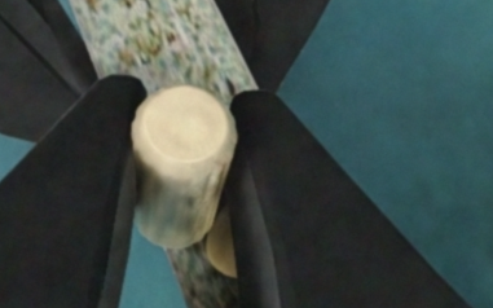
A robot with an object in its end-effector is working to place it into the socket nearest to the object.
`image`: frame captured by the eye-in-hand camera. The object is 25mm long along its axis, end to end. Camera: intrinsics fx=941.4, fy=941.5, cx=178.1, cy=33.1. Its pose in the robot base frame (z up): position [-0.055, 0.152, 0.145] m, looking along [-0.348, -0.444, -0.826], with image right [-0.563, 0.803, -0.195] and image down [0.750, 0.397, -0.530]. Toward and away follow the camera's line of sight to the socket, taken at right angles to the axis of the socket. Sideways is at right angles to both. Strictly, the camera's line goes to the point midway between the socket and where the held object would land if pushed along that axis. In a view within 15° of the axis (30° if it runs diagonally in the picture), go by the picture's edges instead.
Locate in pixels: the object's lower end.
(171, 213)
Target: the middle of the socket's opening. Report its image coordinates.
(245, 236)
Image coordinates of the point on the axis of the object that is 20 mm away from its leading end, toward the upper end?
(182, 143)
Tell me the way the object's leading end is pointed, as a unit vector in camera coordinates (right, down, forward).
[-0.05, 0.44, 0.89]
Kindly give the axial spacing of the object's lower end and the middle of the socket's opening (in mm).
4 mm
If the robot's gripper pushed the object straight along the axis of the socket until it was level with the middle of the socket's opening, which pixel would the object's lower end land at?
(179, 228)
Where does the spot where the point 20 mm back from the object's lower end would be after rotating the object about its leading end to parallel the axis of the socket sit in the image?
(121, 120)
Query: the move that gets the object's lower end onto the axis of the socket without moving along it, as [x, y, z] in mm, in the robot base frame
[-2.7, 6.1, 0.0]
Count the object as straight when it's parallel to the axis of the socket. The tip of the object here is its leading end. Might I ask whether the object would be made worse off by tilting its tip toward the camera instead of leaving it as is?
No
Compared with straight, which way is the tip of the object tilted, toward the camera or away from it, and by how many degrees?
Away from the camera, 11°
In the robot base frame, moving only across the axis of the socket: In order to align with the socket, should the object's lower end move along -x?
yes
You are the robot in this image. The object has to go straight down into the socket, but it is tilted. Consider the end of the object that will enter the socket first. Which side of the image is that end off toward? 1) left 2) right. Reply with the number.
1
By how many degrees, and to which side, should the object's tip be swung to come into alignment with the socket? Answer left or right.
10 degrees, right
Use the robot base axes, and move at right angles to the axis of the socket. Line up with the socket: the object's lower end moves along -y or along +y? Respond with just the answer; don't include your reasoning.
+y
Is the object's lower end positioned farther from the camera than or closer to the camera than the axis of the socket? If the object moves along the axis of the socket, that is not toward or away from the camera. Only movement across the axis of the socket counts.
farther
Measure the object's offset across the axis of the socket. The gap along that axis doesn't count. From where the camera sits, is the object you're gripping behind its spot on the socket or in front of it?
Behind
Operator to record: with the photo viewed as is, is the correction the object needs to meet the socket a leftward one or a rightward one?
Rightward
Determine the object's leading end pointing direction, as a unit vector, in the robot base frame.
[0.05, -0.26, -0.96]
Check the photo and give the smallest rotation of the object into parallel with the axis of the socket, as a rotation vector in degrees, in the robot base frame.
[15, 3, 0]
